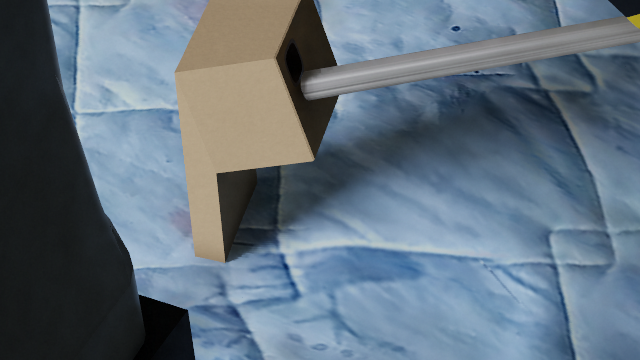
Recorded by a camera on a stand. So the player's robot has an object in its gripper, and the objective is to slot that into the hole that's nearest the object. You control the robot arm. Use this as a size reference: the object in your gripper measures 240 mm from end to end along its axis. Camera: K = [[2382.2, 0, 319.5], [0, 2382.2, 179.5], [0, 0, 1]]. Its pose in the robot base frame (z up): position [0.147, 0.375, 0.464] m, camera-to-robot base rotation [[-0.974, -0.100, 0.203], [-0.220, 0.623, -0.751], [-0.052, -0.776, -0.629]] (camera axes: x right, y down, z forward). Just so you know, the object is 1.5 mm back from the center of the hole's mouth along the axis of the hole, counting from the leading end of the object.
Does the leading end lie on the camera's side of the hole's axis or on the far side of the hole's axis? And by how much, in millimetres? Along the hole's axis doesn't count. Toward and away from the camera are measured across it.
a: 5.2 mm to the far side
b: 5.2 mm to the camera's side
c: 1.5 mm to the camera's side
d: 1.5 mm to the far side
d
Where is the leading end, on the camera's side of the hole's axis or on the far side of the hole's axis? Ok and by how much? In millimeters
Far side, 1.5 mm
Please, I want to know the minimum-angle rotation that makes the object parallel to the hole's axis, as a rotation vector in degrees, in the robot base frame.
[-1, 0, -3]
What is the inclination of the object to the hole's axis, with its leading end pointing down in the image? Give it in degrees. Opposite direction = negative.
+1.9
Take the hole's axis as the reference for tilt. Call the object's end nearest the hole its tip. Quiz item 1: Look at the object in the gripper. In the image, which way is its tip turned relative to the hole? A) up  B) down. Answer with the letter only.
B
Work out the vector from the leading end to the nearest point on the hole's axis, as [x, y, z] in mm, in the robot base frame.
[1.8, -2.6, 6.4]
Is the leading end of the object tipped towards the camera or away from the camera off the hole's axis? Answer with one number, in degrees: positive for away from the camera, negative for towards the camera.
-2.3
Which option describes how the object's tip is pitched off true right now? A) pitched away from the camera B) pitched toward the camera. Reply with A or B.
B
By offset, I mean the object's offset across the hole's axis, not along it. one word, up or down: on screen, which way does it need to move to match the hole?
up
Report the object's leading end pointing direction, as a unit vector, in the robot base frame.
[0.96, 0.05, -0.27]
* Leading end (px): [304, 86]
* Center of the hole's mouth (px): [294, 62]
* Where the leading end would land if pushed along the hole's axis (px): [299, 87]
